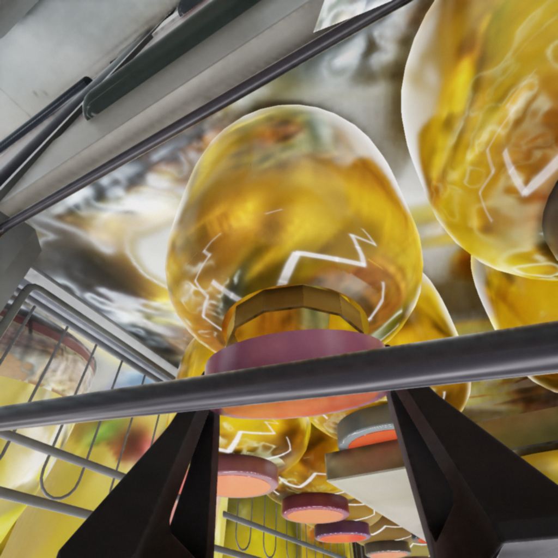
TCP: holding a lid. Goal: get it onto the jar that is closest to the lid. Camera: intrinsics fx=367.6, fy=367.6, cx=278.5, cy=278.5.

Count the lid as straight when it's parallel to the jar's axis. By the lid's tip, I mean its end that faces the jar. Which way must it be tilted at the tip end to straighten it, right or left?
right

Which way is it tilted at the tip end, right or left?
left

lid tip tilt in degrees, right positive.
-4.3

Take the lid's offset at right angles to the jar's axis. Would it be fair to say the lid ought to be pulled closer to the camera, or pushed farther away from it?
pushed

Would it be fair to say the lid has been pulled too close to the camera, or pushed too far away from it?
pulled

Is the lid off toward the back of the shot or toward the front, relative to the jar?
Toward the front

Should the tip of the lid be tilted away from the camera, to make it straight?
Yes
